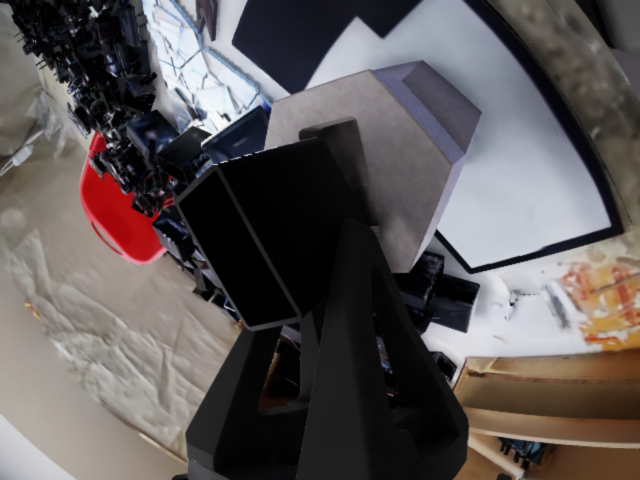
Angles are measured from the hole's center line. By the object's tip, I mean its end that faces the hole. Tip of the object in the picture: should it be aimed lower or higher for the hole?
lower

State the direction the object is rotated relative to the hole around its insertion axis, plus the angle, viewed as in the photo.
counterclockwise, 16°

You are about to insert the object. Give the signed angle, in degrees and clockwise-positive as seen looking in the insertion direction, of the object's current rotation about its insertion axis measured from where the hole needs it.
-16°

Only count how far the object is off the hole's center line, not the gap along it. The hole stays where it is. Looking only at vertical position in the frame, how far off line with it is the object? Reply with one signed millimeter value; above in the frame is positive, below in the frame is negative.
-4.3 mm

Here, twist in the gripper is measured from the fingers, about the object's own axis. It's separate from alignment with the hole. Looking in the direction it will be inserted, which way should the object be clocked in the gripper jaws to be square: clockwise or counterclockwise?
Clockwise

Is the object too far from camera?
Yes

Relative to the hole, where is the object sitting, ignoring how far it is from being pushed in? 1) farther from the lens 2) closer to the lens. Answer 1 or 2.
1

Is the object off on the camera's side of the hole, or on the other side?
the other side
